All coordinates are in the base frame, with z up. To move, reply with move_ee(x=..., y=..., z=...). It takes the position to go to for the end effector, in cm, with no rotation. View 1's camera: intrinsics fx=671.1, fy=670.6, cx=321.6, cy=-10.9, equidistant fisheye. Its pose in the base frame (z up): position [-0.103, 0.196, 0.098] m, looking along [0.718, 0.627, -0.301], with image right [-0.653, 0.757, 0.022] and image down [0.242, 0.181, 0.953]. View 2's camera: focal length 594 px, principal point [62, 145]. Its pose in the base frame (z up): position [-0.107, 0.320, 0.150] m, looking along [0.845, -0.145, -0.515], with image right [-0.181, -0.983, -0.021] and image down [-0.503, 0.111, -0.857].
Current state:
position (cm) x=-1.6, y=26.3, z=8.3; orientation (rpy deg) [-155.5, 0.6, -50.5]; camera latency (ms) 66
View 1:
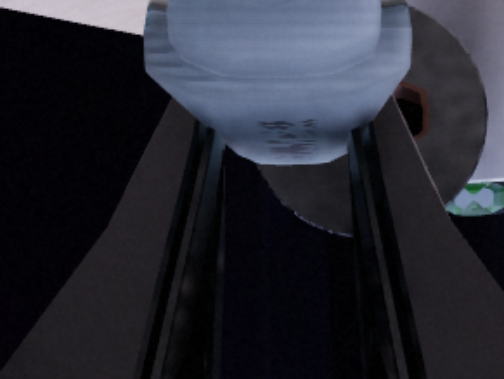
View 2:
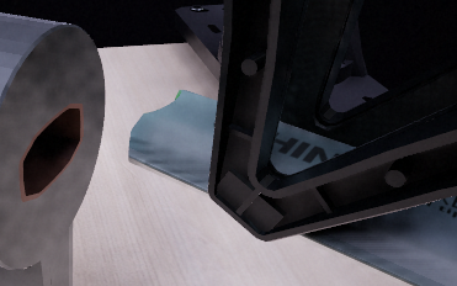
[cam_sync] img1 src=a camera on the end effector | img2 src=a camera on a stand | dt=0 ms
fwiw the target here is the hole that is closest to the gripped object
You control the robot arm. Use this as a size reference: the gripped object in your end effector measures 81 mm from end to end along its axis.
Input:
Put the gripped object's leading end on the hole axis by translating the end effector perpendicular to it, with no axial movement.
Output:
move_ee(x=-2.6, y=27.1, z=7.8)

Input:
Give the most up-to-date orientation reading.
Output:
[-155.5, 0.6, -50.5]

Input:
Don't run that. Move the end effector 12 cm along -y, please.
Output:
move_ee(x=-1.6, y=14.3, z=8.3)
